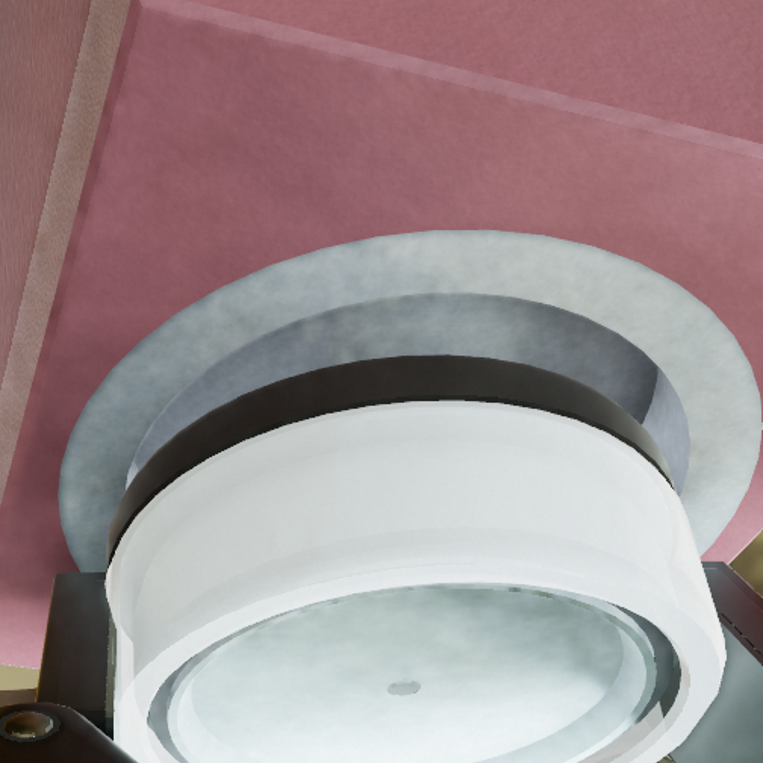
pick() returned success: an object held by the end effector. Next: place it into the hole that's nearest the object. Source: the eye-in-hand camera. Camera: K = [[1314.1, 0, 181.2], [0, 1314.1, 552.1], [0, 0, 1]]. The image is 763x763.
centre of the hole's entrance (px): (401, 506)
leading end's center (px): (382, 537)
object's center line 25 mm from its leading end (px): (407, 712)
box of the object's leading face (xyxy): [109, 350, 667, 669]
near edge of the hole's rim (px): (372, 299)
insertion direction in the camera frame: [-0.02, -0.79, 0.61]
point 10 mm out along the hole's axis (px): (411, 567)
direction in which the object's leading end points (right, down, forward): [-0.03, -0.83, 0.56]
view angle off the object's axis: 56°
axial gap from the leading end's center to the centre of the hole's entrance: 5.0 mm
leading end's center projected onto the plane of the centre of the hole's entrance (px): (378, 507)
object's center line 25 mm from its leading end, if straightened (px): (407, 705)
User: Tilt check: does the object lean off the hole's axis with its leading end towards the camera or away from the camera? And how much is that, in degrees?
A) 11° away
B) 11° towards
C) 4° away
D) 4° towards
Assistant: D
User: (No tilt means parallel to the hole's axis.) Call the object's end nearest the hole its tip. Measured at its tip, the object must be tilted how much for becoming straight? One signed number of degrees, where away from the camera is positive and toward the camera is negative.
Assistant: +4°
